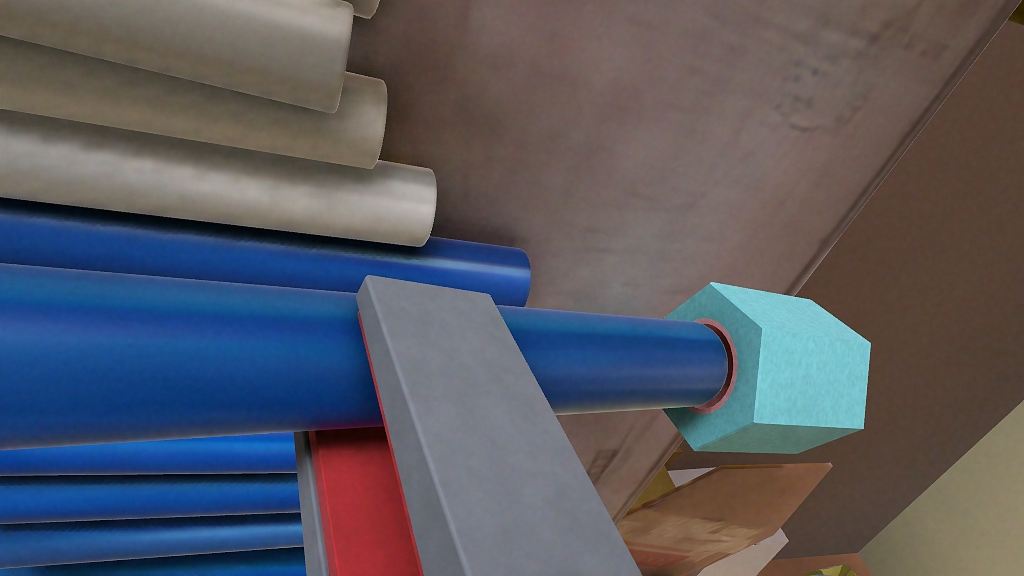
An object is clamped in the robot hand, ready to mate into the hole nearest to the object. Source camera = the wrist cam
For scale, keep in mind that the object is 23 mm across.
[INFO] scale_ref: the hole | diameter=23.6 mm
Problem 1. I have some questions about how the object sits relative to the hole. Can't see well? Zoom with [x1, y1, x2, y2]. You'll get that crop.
[420, 180, 810, 570]
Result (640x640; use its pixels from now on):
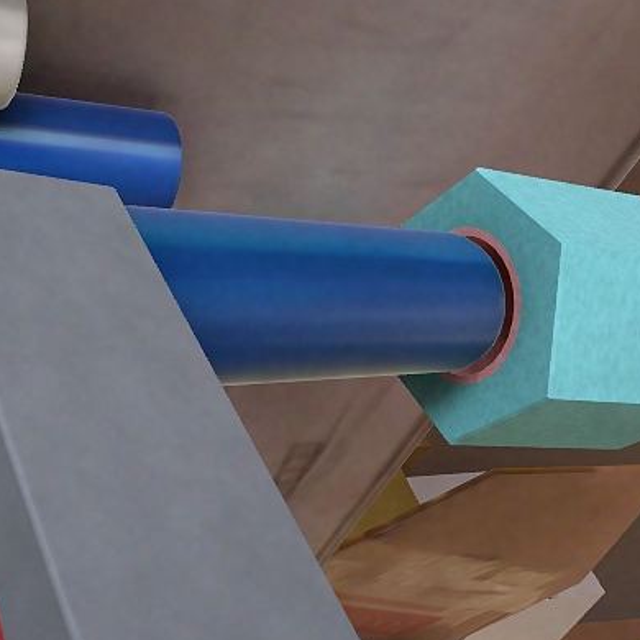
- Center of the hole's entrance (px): (461, 304)
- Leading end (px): (445, 301)
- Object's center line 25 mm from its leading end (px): (347, 300)
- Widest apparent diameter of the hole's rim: 140 px
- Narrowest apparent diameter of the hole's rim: 98 px
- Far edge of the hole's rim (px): (415, 299)
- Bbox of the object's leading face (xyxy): [389, 232, 507, 371]
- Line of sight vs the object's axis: 34°
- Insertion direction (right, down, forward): [0.90, 0.13, 0.41]
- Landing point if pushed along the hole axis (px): (469, 303)
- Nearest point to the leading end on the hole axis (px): (438, 302)
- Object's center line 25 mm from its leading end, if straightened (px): (320, 288)

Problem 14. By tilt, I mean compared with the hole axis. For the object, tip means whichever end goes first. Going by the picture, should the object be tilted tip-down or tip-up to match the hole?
tip-down

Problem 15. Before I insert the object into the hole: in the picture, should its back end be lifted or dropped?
Lifted

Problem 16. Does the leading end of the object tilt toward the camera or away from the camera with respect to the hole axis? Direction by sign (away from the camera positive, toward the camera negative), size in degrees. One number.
+14

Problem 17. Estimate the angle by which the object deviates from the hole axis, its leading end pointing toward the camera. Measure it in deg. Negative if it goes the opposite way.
-14

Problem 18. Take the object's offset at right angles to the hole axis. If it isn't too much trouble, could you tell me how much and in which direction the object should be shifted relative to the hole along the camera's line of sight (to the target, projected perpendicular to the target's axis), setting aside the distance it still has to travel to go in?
1.7 mm away from the camera

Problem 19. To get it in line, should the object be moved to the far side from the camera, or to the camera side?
To the far side from the camera, 1.7 mm.
